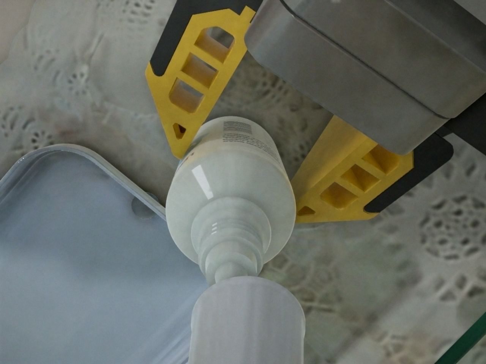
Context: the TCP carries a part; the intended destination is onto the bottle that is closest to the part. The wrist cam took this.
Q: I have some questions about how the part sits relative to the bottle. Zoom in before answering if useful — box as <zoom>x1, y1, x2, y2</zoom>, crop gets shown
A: <zoom>160, 184, 340, 364</zoom>
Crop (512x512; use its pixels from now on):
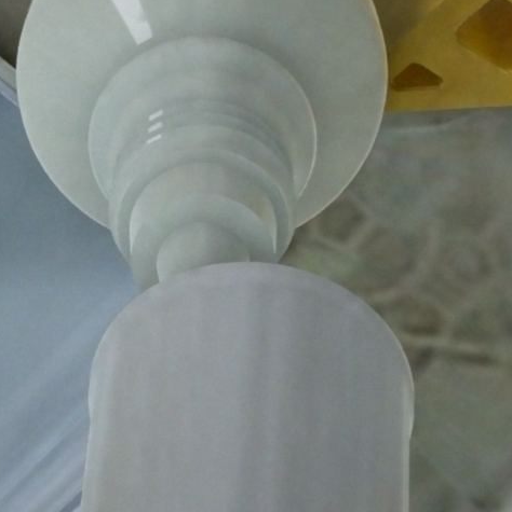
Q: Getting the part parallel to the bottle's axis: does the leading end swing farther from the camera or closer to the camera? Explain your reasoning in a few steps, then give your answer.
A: If it were straight, the part would be seen about 33° from end-on
It's seen about 39° from end-on
Its back end leans 39 - 33 = 6° farther from the camera, so its leading end points closer to the camera
Answer: farther
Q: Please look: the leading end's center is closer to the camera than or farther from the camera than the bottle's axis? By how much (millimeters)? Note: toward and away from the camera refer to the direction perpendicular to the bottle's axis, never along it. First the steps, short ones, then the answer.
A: Leading end at (251, 393), bottle at (203, 296)
Gap along the axis ≈ 11.4 mm
Pushed straight on, it lands at (248, 317)
Its miss has a component of 21.1 px farther from the camera
Scale that way ≈ 10.52 px/mm
Offset = 21.1 / 10.52 = 2.0 mm
Answer: 2.0 mm farther
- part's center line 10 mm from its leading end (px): (245, 486)
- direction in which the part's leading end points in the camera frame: [0.05, -0.39, 0.92]
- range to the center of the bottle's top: 12.0 cm
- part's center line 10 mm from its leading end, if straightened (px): (254, 474)
